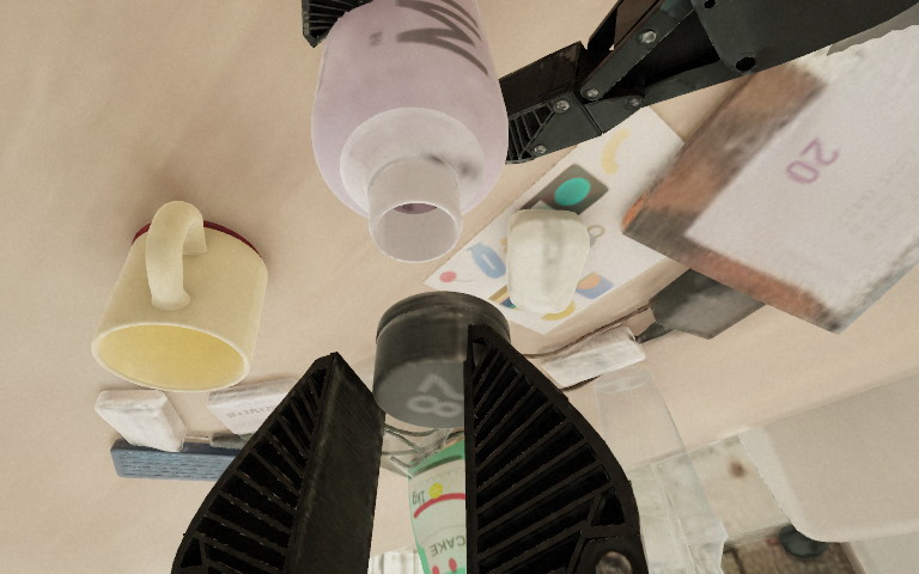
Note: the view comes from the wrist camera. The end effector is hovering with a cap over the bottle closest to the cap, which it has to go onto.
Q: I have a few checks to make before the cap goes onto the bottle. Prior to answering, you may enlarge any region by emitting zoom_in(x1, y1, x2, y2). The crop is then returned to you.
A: zoom_in(240, 110, 600, 470)
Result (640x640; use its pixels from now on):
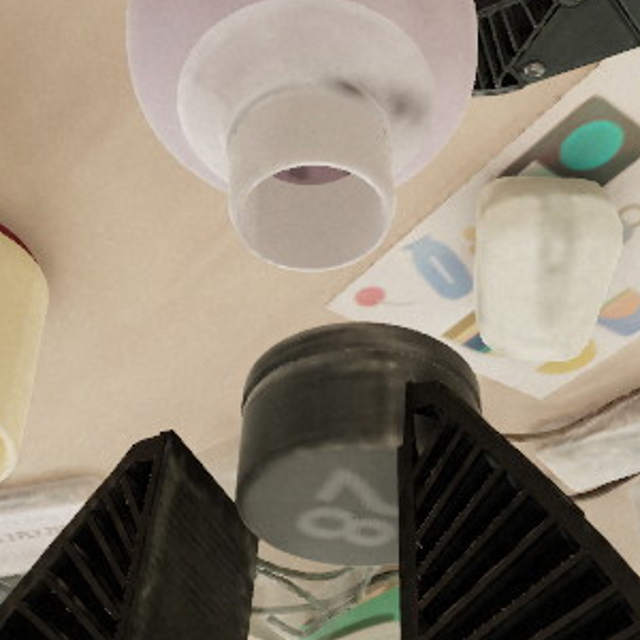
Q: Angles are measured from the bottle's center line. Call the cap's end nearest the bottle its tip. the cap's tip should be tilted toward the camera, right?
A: yes
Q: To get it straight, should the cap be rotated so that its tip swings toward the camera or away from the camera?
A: Toward the camera
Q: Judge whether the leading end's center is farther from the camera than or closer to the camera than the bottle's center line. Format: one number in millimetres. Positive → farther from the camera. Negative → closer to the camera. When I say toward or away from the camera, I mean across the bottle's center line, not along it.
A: 2
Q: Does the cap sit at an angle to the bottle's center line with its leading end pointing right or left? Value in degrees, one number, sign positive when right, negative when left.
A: 5
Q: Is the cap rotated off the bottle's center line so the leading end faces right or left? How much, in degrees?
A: Right, 5°
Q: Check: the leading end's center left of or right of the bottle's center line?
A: Right
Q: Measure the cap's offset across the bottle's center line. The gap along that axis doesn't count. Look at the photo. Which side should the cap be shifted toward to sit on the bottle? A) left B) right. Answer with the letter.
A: A
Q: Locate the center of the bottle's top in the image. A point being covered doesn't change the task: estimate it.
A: (313, 219)
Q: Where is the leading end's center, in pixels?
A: (362, 397)
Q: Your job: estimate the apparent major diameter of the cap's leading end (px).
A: 236 px
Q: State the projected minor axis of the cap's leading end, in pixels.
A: 142 px
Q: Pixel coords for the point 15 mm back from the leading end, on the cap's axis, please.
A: (360, 497)
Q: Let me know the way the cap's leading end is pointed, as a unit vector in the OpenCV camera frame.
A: [-0.01, -0.74, 0.67]
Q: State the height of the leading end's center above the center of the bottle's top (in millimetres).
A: 31 mm
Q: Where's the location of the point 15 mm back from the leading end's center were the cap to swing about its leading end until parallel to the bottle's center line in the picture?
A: (370, 501)
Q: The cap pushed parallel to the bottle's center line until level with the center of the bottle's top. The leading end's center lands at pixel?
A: (349, 227)
